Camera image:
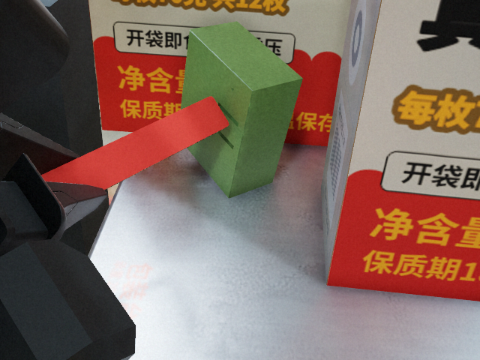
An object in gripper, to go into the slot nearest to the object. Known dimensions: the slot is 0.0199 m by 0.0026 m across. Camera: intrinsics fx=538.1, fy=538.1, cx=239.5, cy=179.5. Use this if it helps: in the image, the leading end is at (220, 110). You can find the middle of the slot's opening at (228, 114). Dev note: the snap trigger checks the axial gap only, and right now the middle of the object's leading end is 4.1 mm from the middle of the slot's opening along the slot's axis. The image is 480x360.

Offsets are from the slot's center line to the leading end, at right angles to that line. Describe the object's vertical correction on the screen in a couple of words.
Move it down
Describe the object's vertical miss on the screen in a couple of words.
Too far up
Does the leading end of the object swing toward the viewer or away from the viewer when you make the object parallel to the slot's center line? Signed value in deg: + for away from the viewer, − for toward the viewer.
-0.4
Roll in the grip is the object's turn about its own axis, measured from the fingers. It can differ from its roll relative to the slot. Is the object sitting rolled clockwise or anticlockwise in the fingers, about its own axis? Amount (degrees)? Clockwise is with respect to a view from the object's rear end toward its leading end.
18.2° clockwise
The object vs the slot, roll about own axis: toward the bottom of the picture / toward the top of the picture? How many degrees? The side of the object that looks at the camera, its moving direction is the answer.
30.7° down
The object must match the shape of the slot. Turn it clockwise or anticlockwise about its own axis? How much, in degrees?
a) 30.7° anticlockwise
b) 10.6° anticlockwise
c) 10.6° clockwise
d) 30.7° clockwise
a
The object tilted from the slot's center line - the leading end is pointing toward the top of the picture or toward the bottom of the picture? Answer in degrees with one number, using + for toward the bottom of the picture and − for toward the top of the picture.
-9.6
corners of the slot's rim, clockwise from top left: (218, 102), (238, 123), (237, 127), (217, 106)
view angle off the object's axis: 59.6°
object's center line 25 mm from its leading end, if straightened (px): (180, 121)
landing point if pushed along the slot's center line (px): (226, 109)
